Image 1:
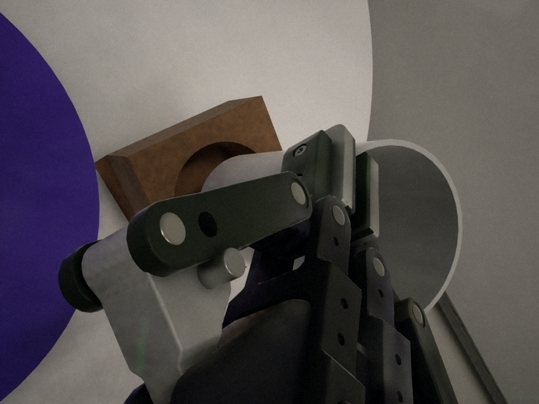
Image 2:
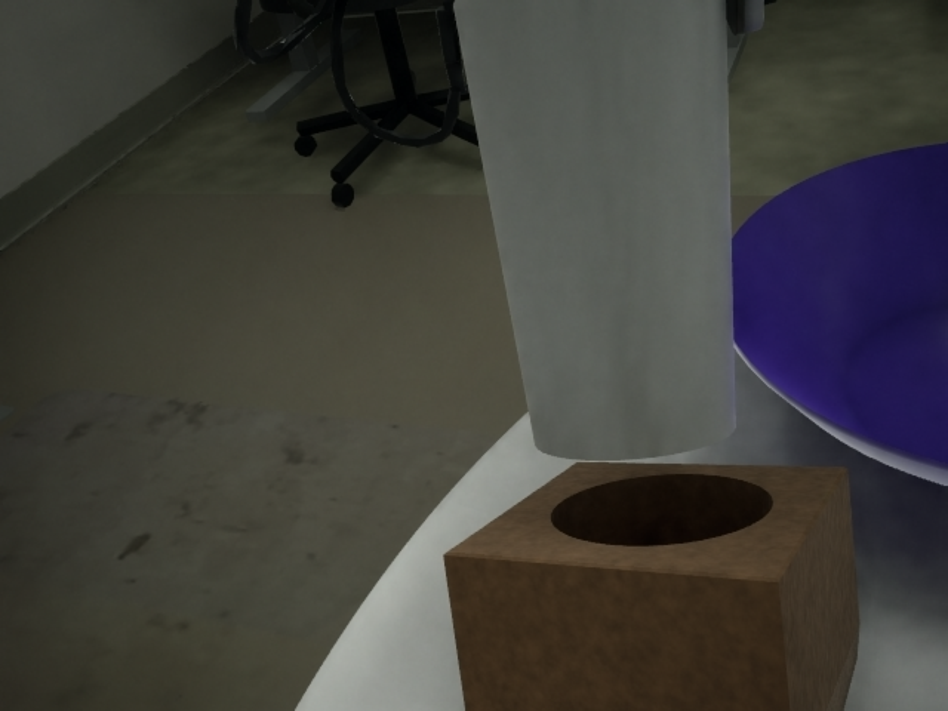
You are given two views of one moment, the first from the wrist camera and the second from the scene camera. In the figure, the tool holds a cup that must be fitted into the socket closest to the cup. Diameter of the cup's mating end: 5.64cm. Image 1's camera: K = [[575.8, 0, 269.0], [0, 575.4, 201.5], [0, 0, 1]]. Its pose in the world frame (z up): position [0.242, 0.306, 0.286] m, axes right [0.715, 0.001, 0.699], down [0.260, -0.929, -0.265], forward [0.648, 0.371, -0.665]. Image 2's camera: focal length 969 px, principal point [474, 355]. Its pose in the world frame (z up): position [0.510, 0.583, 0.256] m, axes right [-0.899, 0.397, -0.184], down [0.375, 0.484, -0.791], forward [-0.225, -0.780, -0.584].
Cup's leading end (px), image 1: [247, 206]
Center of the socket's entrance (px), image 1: [226, 195]
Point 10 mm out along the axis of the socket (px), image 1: [233, 197]
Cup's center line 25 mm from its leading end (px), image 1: [269, 211]
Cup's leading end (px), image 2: [633, 433]
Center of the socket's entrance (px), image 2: [659, 506]
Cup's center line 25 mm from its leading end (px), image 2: [623, 339]
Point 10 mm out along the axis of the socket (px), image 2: [655, 469]
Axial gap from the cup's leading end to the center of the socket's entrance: 20.2 mm
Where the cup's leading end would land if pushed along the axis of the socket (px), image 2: [641, 507]
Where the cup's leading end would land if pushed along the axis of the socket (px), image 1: [231, 202]
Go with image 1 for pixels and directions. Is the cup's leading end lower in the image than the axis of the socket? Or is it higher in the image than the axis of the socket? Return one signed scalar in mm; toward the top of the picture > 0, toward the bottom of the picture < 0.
-2.9
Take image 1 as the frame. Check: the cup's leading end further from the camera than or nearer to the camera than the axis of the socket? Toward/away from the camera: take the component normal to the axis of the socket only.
Further
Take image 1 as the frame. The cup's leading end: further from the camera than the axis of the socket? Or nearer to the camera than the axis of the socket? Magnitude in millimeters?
Further, 3.6 mm
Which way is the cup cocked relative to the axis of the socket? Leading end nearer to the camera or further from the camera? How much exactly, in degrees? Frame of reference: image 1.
Further, 0.4°
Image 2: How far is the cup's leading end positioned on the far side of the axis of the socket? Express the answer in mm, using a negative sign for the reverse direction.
0.7
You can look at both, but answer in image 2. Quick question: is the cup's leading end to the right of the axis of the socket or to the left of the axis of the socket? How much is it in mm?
Left, 4.6 mm
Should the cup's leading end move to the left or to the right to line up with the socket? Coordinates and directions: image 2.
Right
